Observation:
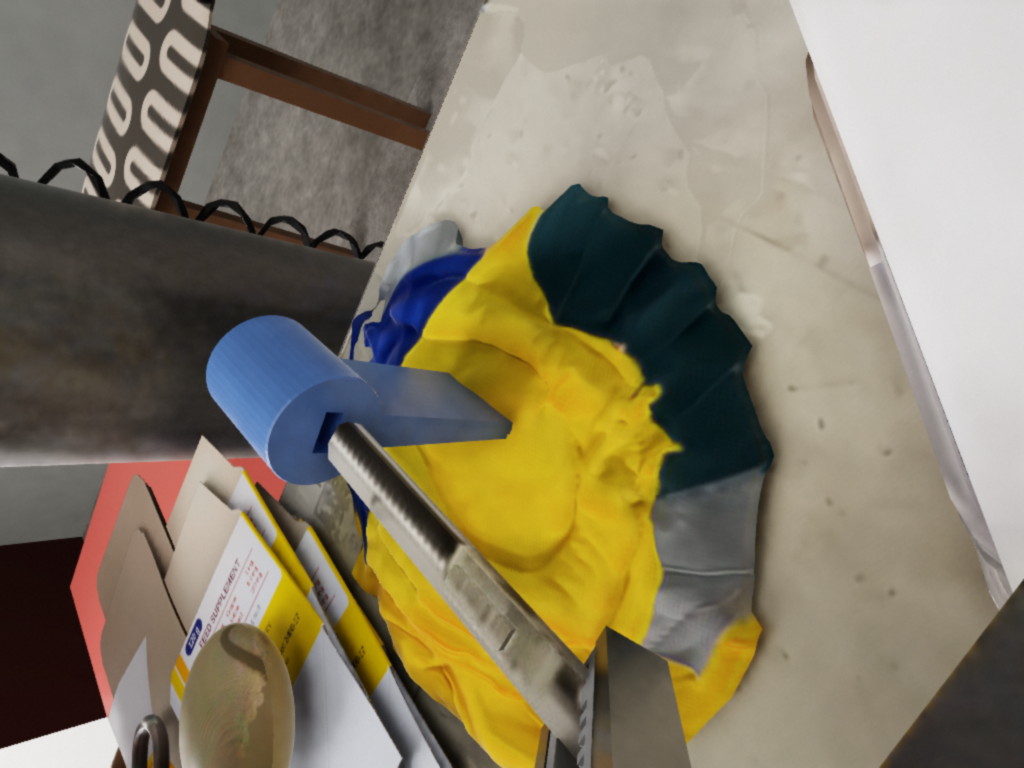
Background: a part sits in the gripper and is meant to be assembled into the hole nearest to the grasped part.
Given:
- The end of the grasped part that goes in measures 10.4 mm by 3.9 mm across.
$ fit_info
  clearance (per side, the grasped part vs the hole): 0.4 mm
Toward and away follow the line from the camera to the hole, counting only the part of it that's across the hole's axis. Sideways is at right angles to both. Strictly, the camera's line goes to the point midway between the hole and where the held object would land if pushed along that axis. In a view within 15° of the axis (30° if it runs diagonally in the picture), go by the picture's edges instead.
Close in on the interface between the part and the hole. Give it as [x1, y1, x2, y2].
[270, 370, 420, 520]
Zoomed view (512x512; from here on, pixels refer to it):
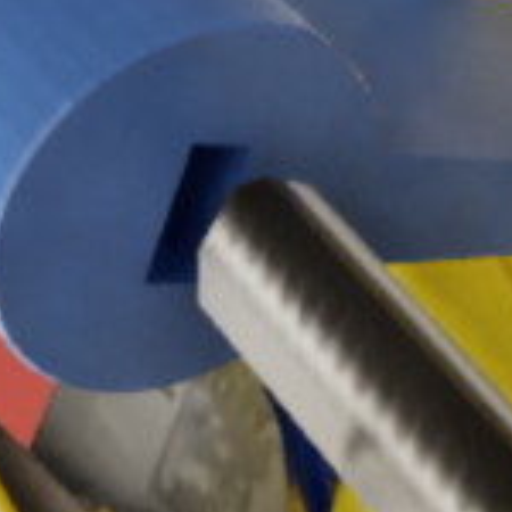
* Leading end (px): (237, 224)
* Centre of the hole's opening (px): (197, 214)
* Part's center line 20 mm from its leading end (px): (379, 386)
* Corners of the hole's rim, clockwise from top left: (192, 144), (251, 145), (201, 282), (142, 284)
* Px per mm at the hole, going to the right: 14.8
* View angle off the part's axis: 44°
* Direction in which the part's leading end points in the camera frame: [-0.62, -0.48, 0.62]
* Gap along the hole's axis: 1 mm
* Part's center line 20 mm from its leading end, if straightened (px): (393, 382)
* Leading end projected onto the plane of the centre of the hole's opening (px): (231, 218)

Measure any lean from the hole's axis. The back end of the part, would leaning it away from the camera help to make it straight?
Yes

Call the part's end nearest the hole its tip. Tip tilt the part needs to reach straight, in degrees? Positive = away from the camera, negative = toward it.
-2°

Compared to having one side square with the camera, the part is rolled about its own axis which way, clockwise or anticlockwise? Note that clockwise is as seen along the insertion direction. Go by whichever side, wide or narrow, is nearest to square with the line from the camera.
Anticlockwise

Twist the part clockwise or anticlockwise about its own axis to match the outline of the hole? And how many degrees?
8° anticlockwise

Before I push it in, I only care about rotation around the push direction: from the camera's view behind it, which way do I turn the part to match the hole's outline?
Counterclockwise

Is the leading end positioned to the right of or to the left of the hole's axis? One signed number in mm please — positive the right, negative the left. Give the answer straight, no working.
2

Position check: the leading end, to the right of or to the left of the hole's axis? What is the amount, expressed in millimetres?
2 mm right

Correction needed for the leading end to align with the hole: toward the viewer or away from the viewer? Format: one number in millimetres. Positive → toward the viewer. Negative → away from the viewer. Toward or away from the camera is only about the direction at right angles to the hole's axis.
3

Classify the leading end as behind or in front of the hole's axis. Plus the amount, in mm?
3 mm behind
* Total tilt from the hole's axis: 3°
